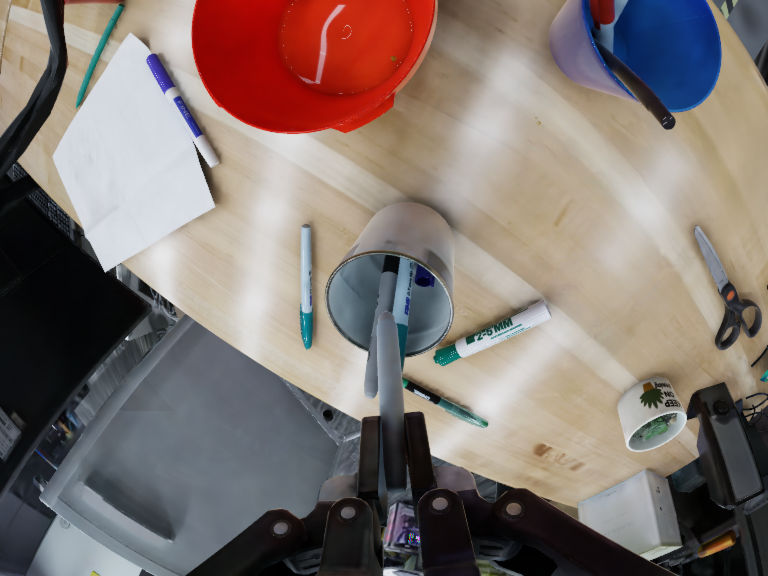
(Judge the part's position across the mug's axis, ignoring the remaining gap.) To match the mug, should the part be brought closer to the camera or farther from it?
Farther
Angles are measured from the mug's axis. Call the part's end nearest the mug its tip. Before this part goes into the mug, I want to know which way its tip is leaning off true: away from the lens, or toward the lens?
Away from the lens
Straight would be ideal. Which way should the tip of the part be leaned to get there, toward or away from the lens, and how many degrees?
Toward the lens, 5°
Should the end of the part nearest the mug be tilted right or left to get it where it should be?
right
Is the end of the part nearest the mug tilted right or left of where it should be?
left
